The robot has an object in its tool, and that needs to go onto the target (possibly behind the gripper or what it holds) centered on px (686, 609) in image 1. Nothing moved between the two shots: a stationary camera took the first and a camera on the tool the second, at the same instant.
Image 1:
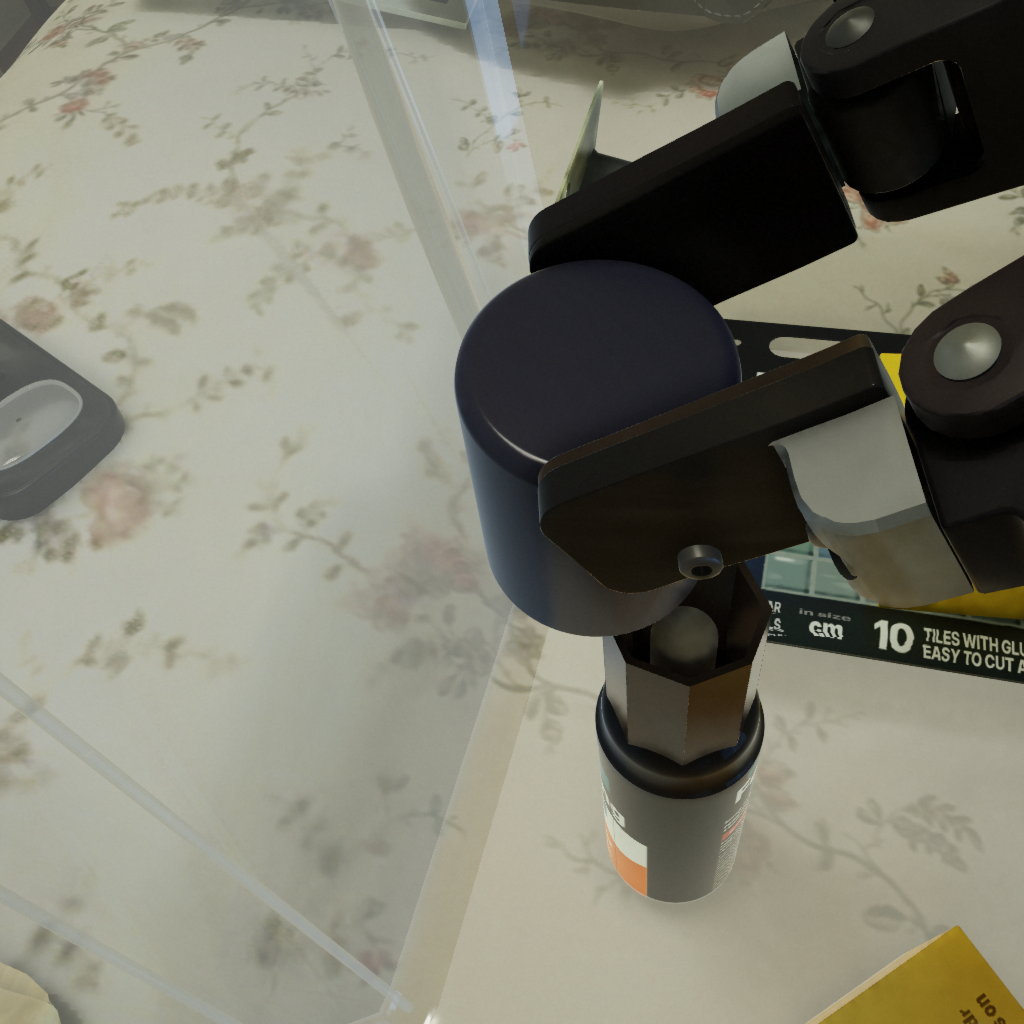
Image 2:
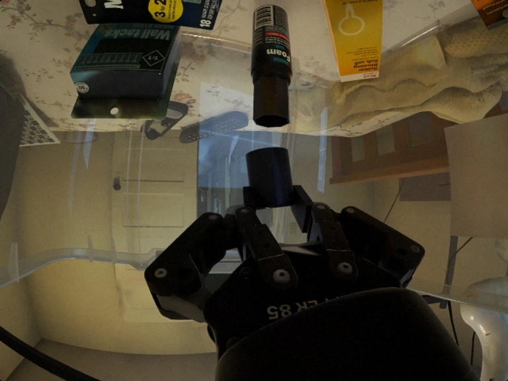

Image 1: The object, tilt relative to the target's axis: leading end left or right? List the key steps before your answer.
Leading end at x=595, y=533
30 mm back along its center line: x=596, y=426
If it were straight, that would be at x=586, y=402
The difference has a component of 10.2 px right
At about 7.7 px/mm, that's 10.2 / 7.7 = 1.3 mm
Its back end leans asin(1.3 / 30) = 2° that way, so its leading end points left
Answer: left

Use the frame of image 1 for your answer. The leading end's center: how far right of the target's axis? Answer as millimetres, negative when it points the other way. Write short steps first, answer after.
Leading end at x=595, y=533, target at x=686, y=609
Gap along the axis ≈ 22.1 mm
Pushed straight on, it lands at x=601, y=605
Its miss has a component of 85.5 px left
Scale that way ≈ 5.85 px/mm
Offset = 85.5 / 5.85 = 14.6 mm
Answer: -14.6

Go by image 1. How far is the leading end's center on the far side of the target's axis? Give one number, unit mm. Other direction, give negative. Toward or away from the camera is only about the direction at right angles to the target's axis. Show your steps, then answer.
Image 1: leading end at x=595, y=533, target at x=686, y=609
Image 2: leading end at x=266, y=153, target at x=271, y=121
Let g be the gap along the axis, d the offset away from image 1's camera, and s the offset to the right in image 1
s ≈ -14.6 mm
In image 1 it looks 10.6 mm out along the axis: 0.51 g + 0.86 d + 0.07 s = 10.6
In image 2 it looks 25.7 mm out along the axis: 0.93 g - 0.09 d - 0.36 s = 25.7
Solving: g = 22.0 mm, d = 0.5 mm
Answer: 0.5

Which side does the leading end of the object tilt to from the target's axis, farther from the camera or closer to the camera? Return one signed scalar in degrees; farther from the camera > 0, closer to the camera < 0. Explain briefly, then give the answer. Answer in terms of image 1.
If it were straight, the object would be seen about 35° from end-on
It's seen about 27° from end-on
Its back end leans 35 - 27 = 8° closer to the camera, so its leading end points farther from the camera
Answer: 8
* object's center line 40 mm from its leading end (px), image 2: x=273, y=202
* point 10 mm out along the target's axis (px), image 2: x=271, y=133
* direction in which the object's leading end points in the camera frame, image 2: [-0.12, -0.99, 0.08]
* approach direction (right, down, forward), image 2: [0.02, -1.00, 0.06]
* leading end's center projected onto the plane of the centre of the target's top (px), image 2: x=266, y=127
